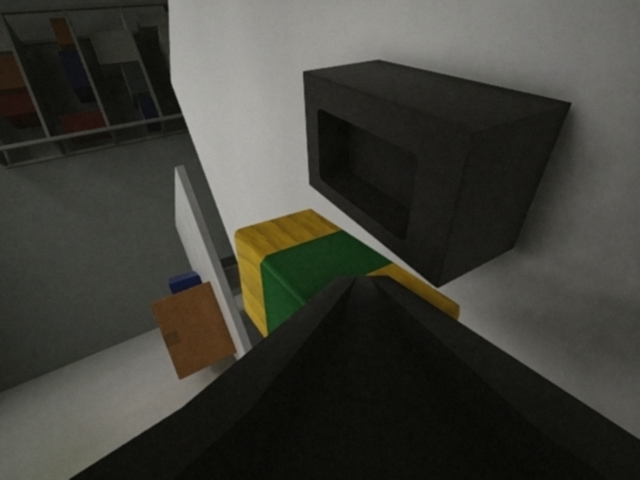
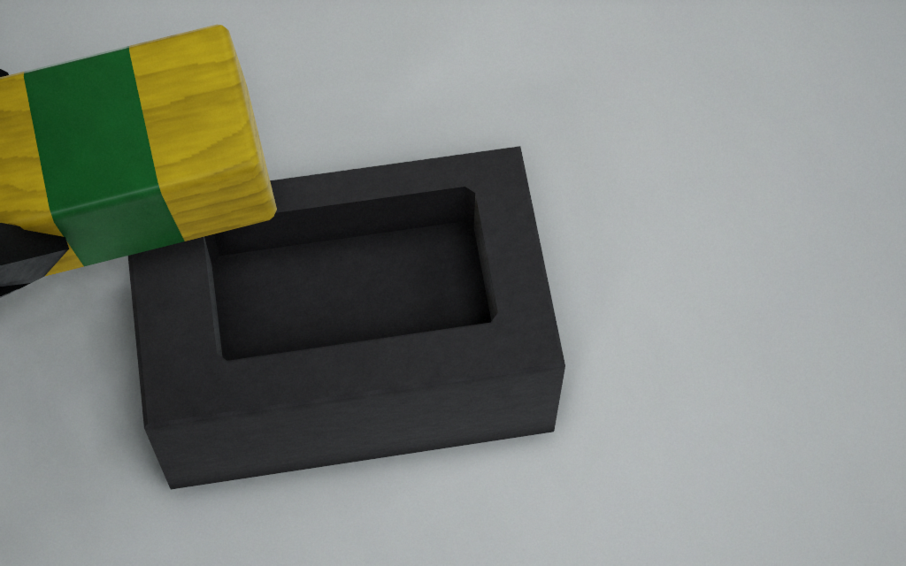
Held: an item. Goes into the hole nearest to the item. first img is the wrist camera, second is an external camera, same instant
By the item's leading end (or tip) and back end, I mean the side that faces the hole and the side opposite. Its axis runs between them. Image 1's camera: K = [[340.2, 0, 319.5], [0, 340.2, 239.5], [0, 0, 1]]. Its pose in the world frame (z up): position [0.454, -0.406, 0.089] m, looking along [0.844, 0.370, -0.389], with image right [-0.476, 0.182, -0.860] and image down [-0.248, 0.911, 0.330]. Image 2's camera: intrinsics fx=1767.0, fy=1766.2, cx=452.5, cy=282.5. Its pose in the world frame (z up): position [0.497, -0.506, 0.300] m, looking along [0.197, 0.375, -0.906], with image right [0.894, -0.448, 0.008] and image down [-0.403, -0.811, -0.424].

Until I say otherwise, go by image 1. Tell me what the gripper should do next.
Swing the item's back end 6° farther from the camera, pivoting on its leading end. Roll it 5° clockwise, as seen from its back end. Move the item 30.0 mm up in the image and 18.9 mm farther from the camera. Then guide it straight in.
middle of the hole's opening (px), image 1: (357, 170)
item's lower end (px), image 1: (367, 289)
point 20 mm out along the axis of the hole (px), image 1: (299, 187)
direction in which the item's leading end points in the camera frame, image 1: [0.83, -0.28, 0.48]
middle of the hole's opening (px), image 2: (348, 271)
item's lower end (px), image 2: (121, 185)
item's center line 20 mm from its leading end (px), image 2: (92, 133)
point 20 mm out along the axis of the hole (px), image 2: (343, 217)
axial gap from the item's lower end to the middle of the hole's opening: 21.1 mm
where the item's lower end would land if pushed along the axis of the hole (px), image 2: (141, 244)
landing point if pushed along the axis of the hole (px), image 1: (435, 257)
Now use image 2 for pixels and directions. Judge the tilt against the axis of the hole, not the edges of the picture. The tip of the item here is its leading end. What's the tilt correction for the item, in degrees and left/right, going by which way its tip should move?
4° left
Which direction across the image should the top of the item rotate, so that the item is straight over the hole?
Right
